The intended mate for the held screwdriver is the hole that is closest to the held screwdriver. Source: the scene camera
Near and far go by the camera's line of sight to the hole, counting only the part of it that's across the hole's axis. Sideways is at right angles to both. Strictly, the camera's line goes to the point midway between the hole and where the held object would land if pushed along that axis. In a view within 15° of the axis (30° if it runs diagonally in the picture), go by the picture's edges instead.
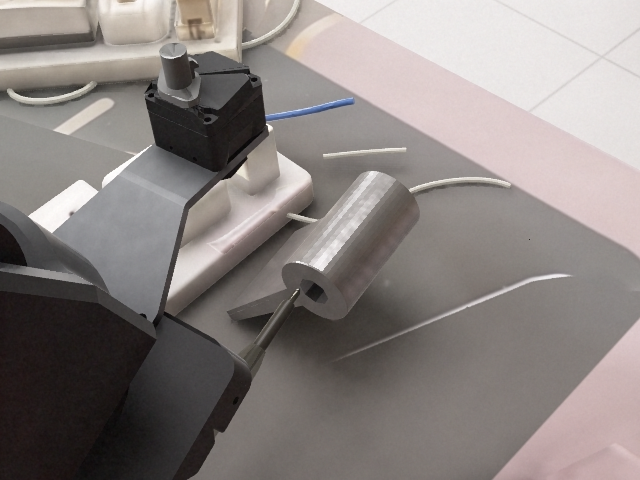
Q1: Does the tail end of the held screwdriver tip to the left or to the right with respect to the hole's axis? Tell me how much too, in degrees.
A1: 4 deg right

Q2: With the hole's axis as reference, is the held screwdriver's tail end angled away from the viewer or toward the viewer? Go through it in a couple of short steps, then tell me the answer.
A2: If it were straight, the held screwdriver would be seen about 62° from end-on
It's seen about 73° from end-on
Its tail end leans 73 - 62 = 11° away from the viewer, so its leading end points toward the viewer
=> away

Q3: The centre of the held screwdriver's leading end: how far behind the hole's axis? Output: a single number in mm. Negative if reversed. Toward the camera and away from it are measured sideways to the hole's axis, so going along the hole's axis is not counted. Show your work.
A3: Leading end at [300, 286], hole at [313, 291]
Gap along the axis ≈ 3.7 mm
Pushed straight in, it lands at [306, 280]
Its miss has a component of 3.9 px toward the viewer
Scale that way ≈ 1.19 px/mm
Offset = 3.9 / 1.19 = 3.3 mm
=> -3.3

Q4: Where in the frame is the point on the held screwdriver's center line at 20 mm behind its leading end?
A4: [272, 327]

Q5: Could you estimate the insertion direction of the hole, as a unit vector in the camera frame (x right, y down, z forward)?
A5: [0.55, -0.66, 0.51]

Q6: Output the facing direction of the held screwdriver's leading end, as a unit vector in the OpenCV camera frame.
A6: [0.54, -0.77, 0.35]

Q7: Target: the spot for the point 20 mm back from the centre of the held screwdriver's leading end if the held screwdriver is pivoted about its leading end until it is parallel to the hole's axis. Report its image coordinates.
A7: [271, 322]
